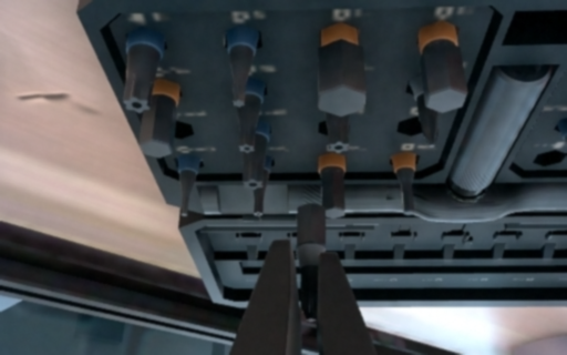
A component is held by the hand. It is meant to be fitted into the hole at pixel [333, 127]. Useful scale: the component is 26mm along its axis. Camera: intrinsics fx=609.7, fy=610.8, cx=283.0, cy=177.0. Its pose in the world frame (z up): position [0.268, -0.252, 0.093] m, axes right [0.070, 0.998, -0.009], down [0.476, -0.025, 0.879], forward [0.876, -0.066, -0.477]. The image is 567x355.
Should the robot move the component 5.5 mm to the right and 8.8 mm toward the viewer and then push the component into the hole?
Yes. It's already straight, so go ahead.

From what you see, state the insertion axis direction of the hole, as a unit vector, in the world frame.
[0.00, 0.00, -1.00]

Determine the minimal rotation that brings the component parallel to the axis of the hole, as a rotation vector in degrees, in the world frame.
[-1, 0, 0]

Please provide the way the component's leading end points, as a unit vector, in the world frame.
[0.00, 0.02, -1.00]

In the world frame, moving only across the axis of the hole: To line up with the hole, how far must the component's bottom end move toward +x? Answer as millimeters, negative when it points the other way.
-8.8
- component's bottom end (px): (311,208)
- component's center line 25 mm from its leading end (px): (311,317)
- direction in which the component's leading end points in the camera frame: [0.02, -0.88, 0.48]
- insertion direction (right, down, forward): [0.01, -0.88, 0.48]
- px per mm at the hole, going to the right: 4.4
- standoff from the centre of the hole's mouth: 16.0 mm
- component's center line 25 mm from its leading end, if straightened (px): (313,317)
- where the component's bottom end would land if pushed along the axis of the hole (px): (310,148)
